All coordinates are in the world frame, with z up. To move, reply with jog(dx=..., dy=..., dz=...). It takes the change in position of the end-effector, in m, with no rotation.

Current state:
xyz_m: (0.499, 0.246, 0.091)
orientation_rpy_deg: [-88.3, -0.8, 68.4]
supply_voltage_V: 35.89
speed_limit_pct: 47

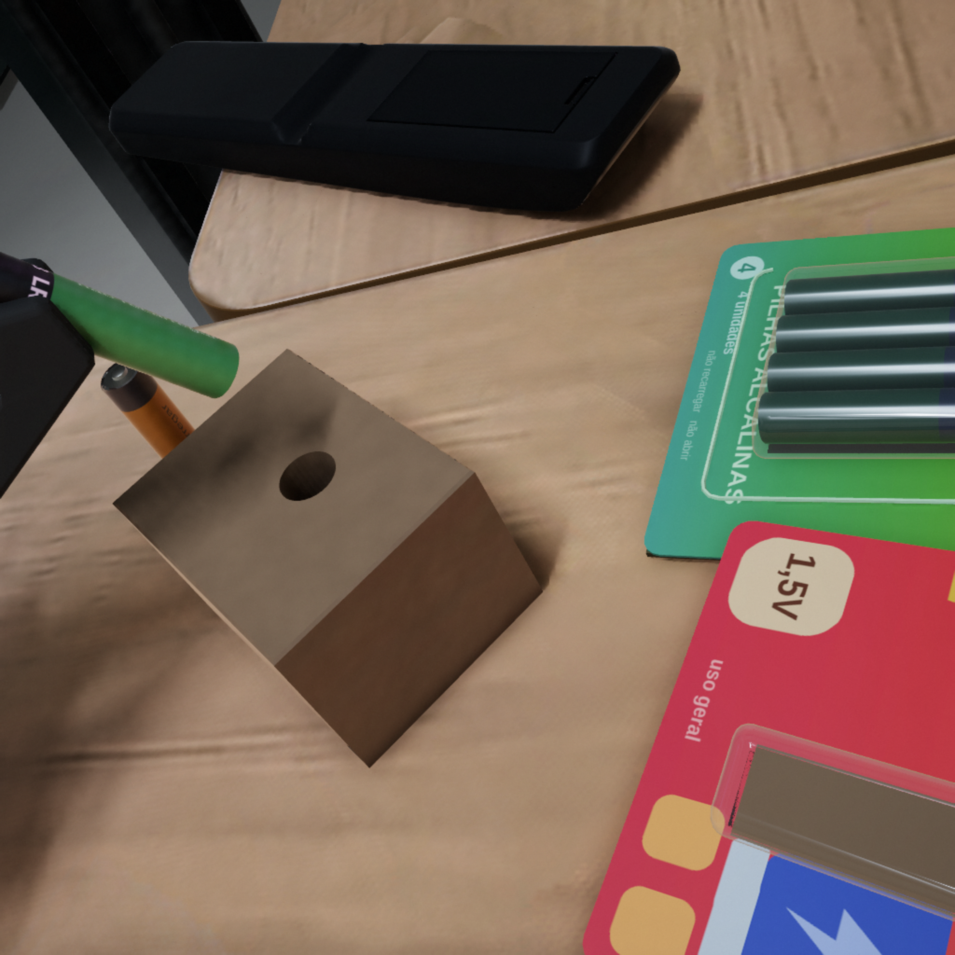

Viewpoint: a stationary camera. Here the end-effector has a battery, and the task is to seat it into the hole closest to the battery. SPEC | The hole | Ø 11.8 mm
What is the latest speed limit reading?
47%

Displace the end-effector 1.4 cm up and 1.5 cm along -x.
jog(dx=-0.015, dy=0.000, dz=0.014)

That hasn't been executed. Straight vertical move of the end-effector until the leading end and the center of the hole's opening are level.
jog(dx=0.000, dy=0.000, dz=-0.025)
